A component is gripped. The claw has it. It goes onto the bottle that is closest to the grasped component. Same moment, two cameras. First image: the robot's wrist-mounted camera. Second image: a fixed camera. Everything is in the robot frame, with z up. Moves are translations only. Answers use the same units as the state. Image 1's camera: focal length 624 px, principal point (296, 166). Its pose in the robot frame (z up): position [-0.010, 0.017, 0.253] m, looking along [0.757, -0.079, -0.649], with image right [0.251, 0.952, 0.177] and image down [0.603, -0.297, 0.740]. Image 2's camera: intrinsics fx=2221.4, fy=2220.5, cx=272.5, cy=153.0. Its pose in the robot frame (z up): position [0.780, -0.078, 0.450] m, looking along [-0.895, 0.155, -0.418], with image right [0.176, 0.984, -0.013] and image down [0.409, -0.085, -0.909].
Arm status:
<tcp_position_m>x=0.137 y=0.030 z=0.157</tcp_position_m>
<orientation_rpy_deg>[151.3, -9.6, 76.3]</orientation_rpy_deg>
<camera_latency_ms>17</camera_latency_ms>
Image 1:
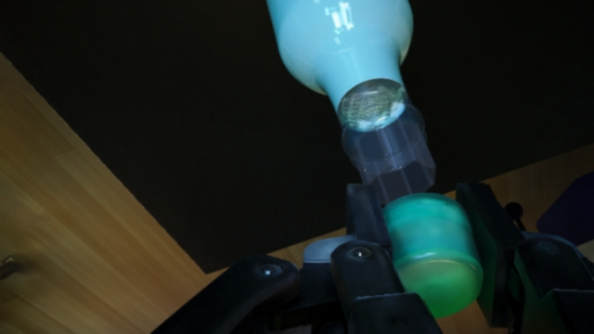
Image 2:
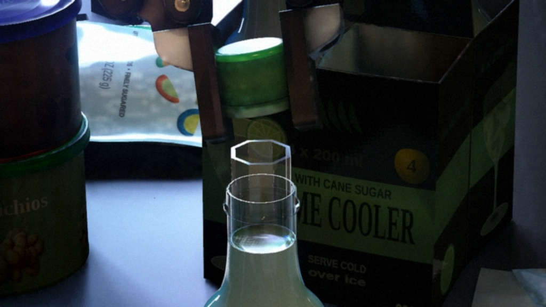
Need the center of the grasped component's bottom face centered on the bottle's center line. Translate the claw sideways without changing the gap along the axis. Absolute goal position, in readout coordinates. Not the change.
x=0.137 y=0.030 z=0.157
